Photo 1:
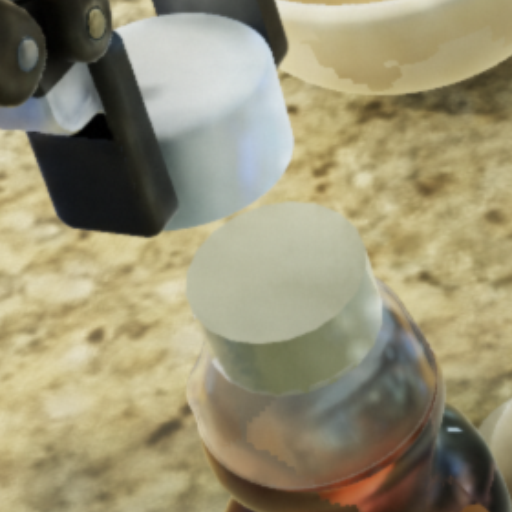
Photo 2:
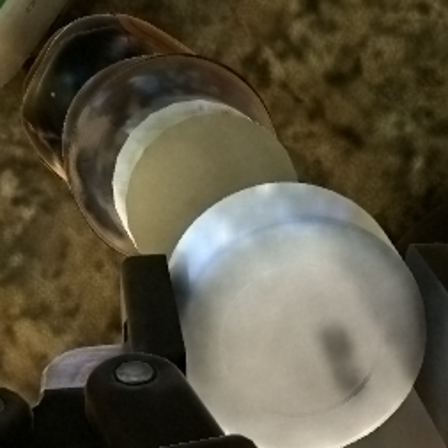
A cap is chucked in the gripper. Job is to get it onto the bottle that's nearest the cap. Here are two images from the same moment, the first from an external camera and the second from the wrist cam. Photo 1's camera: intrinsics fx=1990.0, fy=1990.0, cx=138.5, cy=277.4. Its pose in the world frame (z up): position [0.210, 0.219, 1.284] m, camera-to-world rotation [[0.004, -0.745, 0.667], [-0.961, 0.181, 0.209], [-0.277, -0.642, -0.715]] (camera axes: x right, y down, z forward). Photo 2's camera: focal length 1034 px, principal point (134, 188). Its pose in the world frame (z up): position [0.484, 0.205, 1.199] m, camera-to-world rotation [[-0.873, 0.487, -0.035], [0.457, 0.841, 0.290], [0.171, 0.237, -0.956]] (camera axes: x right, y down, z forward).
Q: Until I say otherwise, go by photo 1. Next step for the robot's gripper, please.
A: Swing the cap's tail end 6° to the left and 7° toward the viewer, pivoting on its leading end. Shift the cap 9 mm to the right and 3 mm toward the viewer. Then push it straight on.

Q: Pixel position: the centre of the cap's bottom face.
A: (181, 159)

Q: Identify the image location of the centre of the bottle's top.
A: (274, 270)

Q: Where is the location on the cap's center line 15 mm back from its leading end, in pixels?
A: (165, 92)

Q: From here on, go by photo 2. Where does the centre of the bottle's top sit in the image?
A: (212, 201)

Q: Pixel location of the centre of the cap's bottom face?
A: (281, 299)

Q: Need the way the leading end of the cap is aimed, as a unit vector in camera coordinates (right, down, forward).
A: [-0.02, -0.24, 0.97]

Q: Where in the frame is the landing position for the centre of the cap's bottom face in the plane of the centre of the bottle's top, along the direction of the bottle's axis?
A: (231, 243)

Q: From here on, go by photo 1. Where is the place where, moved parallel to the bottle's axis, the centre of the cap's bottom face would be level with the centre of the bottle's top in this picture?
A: (226, 277)
